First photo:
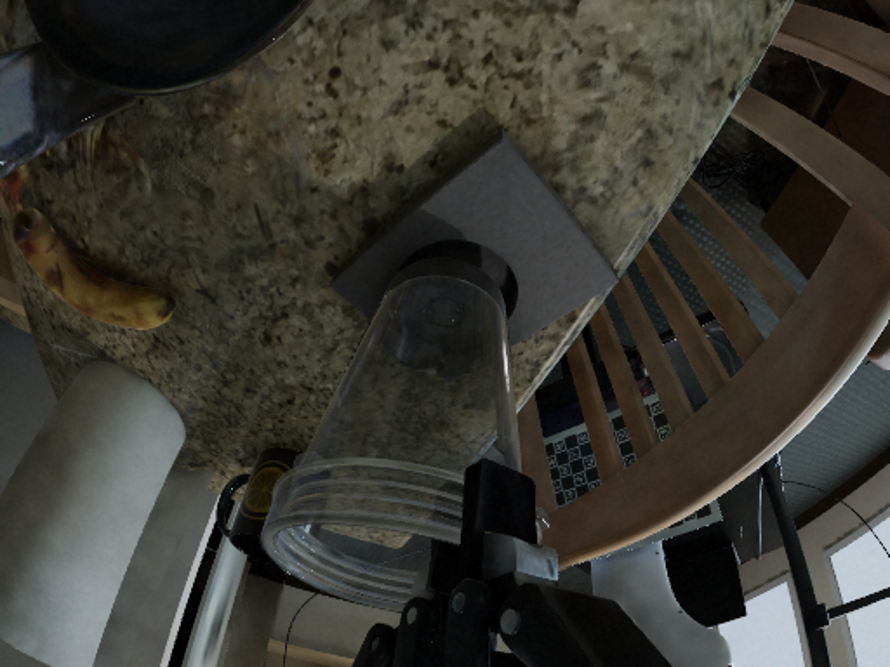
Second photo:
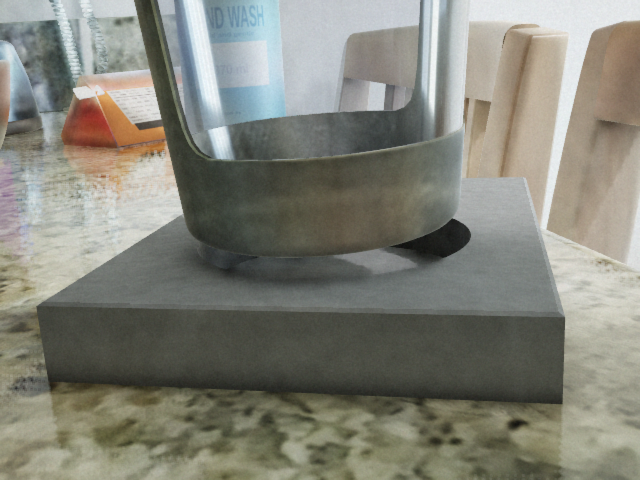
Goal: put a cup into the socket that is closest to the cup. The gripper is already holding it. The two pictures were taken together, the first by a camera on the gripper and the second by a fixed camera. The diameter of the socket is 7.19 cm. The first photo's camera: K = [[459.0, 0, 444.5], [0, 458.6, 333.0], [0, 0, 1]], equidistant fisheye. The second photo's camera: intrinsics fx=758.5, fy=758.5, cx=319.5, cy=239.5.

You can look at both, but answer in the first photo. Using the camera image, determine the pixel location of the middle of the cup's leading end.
[445, 305]

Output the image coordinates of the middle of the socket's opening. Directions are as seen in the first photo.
[456, 294]

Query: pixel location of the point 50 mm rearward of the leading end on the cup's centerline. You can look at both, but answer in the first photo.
[434, 366]

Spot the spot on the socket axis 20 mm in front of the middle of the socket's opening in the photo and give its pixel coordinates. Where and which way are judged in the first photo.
[454, 315]

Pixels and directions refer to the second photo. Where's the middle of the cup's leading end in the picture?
[323, 218]

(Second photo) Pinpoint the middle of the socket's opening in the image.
[333, 235]

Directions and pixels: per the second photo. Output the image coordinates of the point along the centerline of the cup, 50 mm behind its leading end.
[306, 15]

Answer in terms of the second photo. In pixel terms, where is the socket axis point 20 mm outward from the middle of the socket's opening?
[329, 161]

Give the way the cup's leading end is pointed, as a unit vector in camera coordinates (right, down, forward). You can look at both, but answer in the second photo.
[0.08, 0.95, 0.29]

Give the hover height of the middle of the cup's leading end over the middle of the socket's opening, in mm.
6 mm

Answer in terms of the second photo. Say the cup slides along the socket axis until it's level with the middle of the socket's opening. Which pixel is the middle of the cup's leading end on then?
[324, 243]

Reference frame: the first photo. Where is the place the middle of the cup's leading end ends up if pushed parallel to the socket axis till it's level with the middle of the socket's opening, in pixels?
[446, 299]

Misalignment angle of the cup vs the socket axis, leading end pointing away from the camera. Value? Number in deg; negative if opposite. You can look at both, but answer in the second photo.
1

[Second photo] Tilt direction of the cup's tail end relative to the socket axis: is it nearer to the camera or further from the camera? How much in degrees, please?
nearer, 1 degree

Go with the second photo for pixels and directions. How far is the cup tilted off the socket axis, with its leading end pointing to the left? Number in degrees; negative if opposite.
-1

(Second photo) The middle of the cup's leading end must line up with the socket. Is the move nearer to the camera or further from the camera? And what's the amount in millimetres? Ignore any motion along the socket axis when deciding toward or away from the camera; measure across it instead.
further, 7 mm
